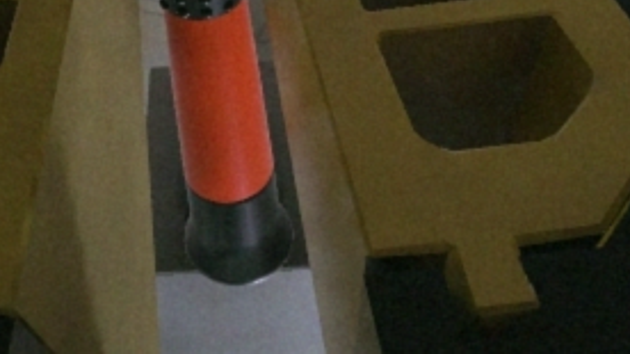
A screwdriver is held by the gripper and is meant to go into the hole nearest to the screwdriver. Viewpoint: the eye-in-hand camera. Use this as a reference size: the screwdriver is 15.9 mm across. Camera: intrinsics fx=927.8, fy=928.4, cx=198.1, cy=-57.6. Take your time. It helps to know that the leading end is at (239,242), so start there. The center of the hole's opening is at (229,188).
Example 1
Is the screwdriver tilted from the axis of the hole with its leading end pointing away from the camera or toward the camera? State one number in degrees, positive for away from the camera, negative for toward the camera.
-6

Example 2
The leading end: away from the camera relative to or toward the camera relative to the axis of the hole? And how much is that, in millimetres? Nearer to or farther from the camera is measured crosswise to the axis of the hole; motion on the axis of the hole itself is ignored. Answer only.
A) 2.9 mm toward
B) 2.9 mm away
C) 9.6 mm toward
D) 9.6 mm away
C

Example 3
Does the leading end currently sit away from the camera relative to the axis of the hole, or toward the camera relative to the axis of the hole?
toward

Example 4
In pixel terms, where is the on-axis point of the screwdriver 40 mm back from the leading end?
(210,43)

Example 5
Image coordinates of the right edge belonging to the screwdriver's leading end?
(293,233)

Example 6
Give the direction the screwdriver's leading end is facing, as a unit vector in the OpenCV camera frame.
[0.11, 0.79, 0.60]

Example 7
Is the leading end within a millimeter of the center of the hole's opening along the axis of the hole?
yes

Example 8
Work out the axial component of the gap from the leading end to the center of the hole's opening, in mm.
0.5 mm

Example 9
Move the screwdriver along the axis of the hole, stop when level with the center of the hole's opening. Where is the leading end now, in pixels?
(239,244)

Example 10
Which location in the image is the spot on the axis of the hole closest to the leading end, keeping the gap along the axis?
(229,186)
